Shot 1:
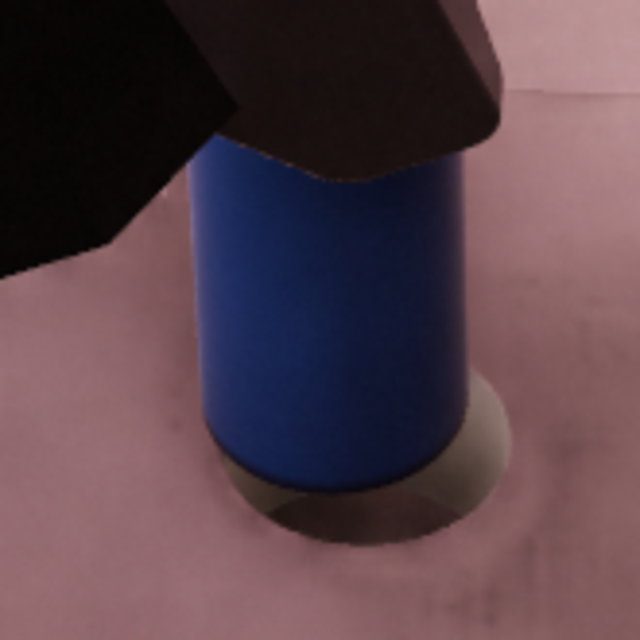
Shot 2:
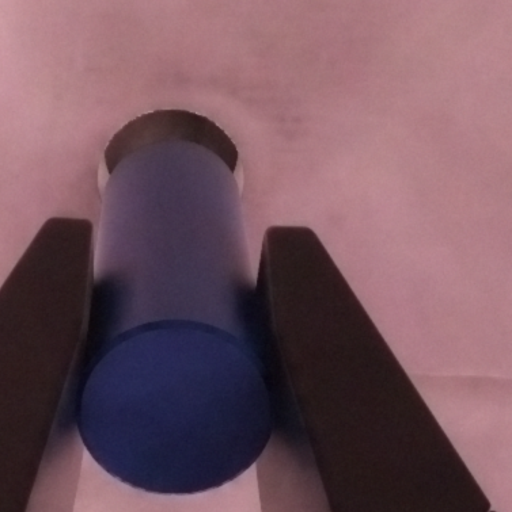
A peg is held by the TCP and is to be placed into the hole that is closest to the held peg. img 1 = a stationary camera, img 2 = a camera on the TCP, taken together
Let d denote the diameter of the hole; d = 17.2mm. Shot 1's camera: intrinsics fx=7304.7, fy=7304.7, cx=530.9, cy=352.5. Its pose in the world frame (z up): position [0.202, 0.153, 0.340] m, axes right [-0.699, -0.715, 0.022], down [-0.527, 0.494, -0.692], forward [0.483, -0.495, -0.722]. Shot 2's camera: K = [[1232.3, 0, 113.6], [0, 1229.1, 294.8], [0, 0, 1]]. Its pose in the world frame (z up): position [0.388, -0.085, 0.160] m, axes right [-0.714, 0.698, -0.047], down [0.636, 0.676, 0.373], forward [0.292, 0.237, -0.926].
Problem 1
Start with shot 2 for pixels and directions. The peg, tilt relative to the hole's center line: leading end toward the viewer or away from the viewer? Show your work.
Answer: If it were straight, the peg would be seen about 18° from end-on
It's seen about 19° from end-on
Its back end leans 19 - 18 = 1° away from the viewer, so its leading end points toward the viewer
Final answer: Toward
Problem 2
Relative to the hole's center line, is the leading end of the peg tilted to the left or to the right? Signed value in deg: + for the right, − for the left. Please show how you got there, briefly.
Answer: Leading end at [171, 204]
50 mm back along its center line: [175, 412]
If it were straight, that would be at [169, 396]
The difference has a component of 6.2 px to the right
At about 12.68 px/mm, that's 6.2 / 12.68 = 0.5 mm
Its back end leans asin(0.5 / 50) = 1° that way, so its leading end points to the left
Final answer: -1
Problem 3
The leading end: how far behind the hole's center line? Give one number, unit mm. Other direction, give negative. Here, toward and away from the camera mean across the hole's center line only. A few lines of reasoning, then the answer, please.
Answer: Shot 2: leading end at [171, 204], hole at [170, 181]
Shot 1: leading end at [335, 401], hole at [364, 437]
Let g be the gap along the axis, d the offset away from shot 2's camera, and s the offset to the right in shot 2
s ≈ 0.1 mm
In shot 2 it looks 2.7 mm out along the axis: 0.29 g + 0.96 d = 2.7
In shot 1 it looks 2.1 mm out along the axis: 0.68 g - 0.73 s = 2.1
Solving: g = 3.2 mm, d = 1.8 mm
Final answer: +1.8
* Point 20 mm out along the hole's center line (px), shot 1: [366, 201]
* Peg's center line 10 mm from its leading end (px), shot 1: [330, 285]
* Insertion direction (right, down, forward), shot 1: [-0.02, 0.69, 0.72]
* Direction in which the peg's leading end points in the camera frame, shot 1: [0.01, 0.68, 0.73]
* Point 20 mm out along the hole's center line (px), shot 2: [169, 236]
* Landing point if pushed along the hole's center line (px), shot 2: [171, 195]
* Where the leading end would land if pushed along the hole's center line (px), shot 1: [335, 438]
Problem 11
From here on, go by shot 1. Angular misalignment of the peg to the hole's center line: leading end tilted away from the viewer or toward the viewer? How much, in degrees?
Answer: 1 deg away
